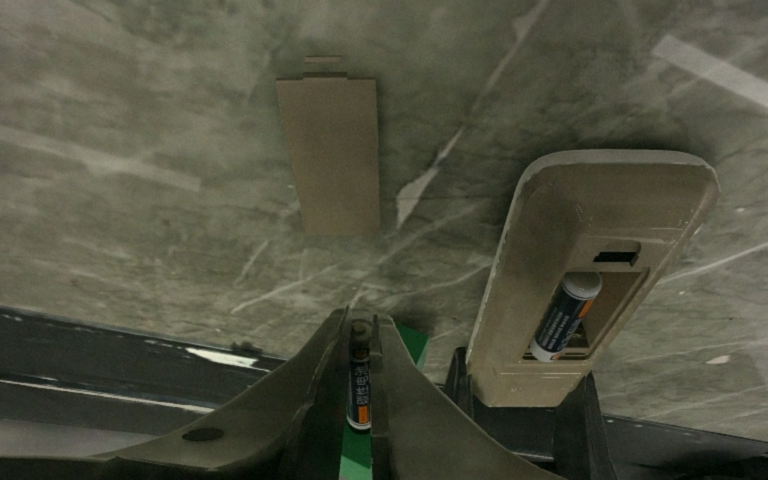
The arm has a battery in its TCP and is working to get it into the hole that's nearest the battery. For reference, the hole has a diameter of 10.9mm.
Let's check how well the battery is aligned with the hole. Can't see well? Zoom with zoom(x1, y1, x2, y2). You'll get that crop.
zoom(280, 330, 420, 470)
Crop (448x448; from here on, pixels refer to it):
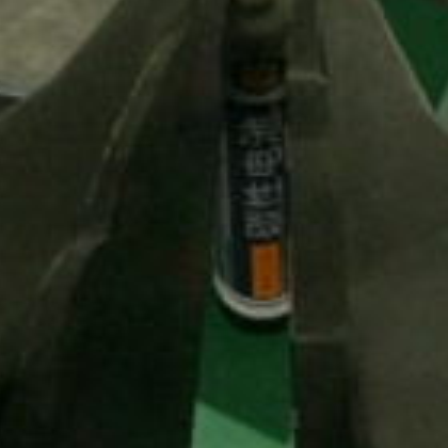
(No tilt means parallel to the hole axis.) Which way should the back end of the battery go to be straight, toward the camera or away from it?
Toward the camera, by 12°.
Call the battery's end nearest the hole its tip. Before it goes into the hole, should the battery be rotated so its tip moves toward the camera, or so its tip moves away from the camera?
It should be rotated so its tip moves away from the camera.
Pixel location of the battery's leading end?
(264, 276)
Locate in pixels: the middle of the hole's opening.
(264, 283)
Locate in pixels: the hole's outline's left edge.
(212, 286)
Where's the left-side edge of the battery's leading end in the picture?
(215, 279)
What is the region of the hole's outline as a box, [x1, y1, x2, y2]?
[212, 233, 315, 335]
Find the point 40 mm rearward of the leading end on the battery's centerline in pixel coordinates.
(254, 20)
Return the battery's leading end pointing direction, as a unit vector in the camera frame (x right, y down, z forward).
[-0.01, 0.79, 0.62]
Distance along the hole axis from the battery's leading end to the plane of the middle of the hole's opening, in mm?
3.2 mm
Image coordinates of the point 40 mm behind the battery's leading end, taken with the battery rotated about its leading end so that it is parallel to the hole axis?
(257, 104)
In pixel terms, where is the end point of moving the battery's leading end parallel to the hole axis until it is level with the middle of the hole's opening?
(264, 287)
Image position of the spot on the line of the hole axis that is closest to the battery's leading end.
(263, 272)
